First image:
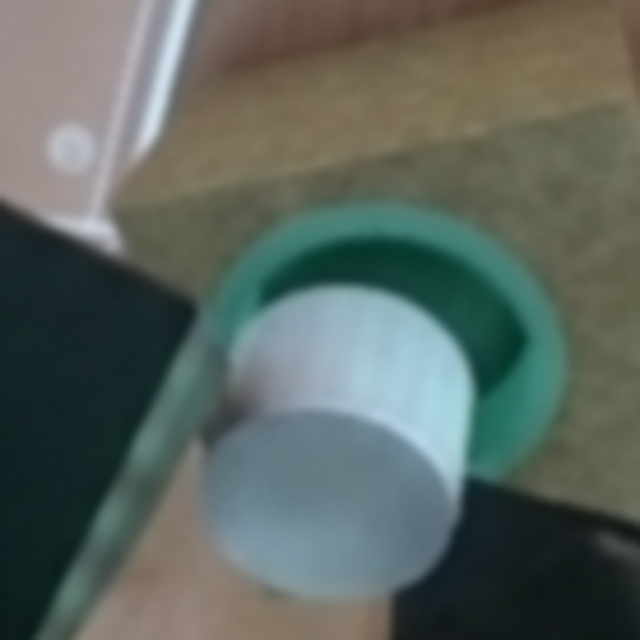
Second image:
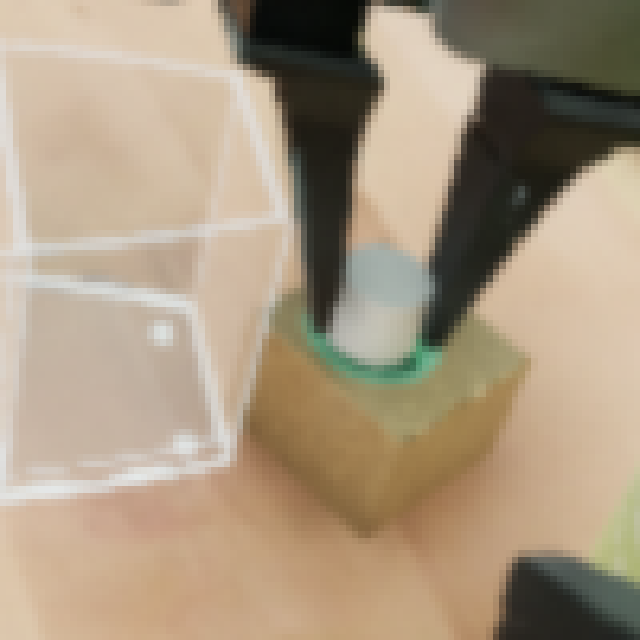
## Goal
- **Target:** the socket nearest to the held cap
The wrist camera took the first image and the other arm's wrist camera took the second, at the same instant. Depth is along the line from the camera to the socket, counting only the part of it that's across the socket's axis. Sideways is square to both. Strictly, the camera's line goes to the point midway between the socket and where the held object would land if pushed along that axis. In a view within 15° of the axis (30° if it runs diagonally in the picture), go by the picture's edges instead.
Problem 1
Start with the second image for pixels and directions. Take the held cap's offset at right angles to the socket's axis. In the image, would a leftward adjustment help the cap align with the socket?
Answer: No
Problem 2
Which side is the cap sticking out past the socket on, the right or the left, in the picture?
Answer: left
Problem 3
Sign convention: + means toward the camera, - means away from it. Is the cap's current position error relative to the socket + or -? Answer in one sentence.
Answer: The error is +.
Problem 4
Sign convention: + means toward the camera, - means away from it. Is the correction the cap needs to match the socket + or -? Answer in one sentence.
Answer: The correction is -.
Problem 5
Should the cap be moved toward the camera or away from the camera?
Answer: away from the camera
